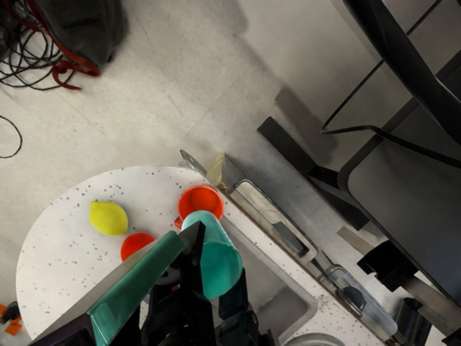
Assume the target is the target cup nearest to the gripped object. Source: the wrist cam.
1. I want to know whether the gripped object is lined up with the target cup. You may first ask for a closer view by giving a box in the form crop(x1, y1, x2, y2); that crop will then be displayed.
crop(110, 160, 260, 310)
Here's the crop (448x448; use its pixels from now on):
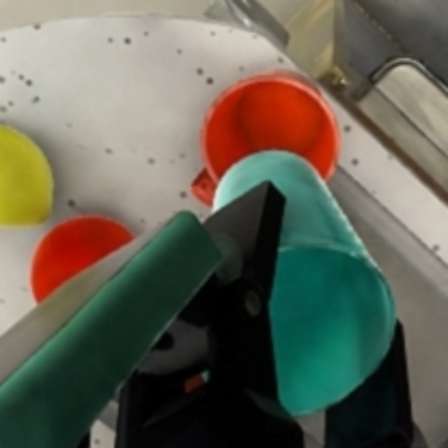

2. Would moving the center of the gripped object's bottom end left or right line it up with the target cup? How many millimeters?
Left, 5 mm

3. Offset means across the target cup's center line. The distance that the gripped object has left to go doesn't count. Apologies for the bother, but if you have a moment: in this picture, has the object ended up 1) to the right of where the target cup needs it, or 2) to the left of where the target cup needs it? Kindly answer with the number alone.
1

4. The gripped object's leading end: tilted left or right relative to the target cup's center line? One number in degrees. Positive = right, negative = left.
-13

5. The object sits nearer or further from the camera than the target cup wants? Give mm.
Nearer, 2 mm.

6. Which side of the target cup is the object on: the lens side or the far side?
the lens side

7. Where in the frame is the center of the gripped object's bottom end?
(270, 200)

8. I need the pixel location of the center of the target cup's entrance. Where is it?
(270, 144)

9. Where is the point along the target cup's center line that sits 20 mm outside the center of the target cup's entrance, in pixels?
(265, 162)

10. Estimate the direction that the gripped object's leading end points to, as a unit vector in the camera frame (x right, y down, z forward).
[-0.24, -0.25, 0.94]

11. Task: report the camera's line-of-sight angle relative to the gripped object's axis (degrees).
29 deg

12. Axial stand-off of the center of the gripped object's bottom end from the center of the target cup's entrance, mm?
55 mm

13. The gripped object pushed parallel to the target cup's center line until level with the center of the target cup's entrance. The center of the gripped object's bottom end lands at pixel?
(283, 143)

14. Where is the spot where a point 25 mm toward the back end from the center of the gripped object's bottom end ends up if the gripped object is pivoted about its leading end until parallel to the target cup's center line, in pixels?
(261, 236)

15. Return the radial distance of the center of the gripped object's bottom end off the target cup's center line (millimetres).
5 mm
